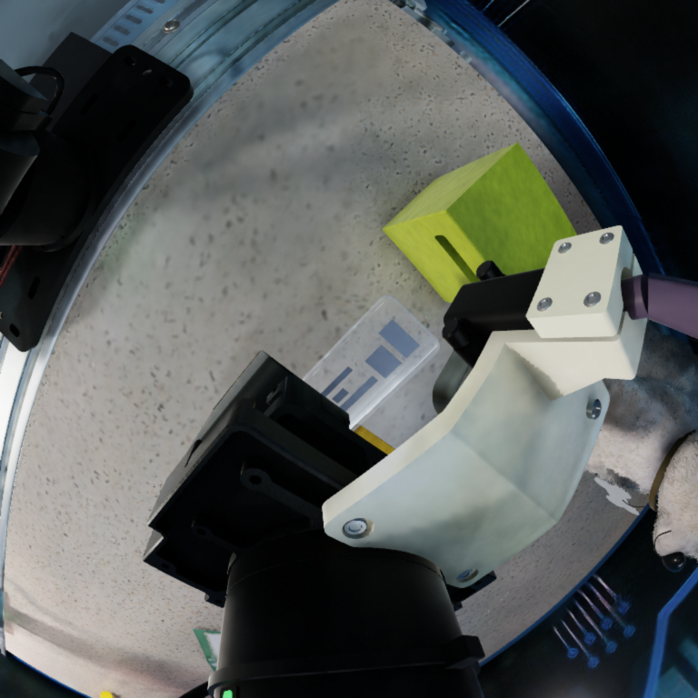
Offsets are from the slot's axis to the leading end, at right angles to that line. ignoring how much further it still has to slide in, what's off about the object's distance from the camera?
it's too far

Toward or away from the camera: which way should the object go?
Toward the camera

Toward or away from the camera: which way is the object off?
Away from the camera

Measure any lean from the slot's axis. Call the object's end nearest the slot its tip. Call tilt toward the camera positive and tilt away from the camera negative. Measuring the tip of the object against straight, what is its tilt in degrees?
+10°

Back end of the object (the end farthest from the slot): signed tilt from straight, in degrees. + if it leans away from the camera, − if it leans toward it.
10°

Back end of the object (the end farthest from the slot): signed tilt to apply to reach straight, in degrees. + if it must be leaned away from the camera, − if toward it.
-10°
